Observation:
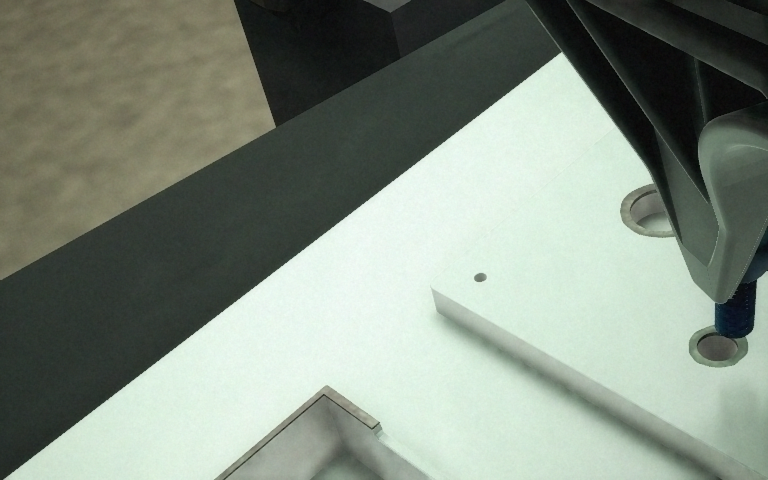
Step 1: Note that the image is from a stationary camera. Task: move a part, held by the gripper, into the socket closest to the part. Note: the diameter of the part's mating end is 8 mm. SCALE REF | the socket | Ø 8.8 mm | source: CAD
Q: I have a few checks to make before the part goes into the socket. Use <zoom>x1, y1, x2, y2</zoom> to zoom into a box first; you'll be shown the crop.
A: <zoom>548, 230, 768, 450</zoom>
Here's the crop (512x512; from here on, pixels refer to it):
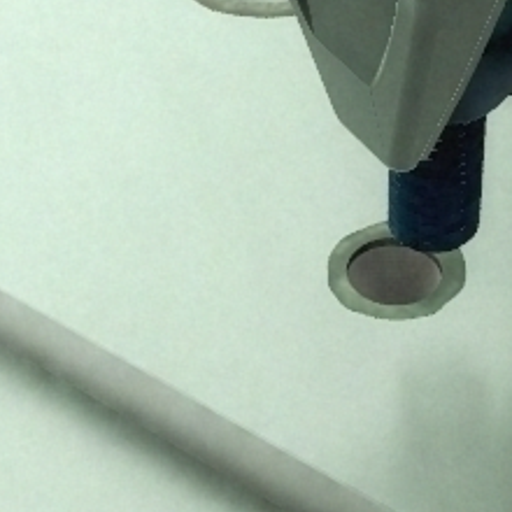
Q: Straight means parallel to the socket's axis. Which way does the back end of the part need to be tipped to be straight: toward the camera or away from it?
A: The back end needs to be tipped away from the camera.
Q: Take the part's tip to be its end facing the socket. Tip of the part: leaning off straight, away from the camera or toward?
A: Away
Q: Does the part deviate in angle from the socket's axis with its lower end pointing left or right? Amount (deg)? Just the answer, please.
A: left, 1°
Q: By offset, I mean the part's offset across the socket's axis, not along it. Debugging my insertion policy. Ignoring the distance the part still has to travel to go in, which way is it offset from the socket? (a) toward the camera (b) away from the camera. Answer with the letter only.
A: a
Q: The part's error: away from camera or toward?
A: Toward the camera.
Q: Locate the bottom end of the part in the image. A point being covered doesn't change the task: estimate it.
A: [433, 221]
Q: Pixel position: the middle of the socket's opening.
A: [393, 271]
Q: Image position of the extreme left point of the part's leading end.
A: [386, 220]
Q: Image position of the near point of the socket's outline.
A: [393, 306]
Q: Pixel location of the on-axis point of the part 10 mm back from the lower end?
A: [436, 149]
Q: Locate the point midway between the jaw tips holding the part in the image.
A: [464, 118]
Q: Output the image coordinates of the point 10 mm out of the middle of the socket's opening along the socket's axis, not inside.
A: [392, 200]
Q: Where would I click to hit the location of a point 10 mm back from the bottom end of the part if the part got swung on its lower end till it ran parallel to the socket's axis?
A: [433, 144]
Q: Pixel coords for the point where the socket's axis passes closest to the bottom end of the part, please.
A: [392, 168]
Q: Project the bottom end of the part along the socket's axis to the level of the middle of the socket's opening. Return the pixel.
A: [433, 324]
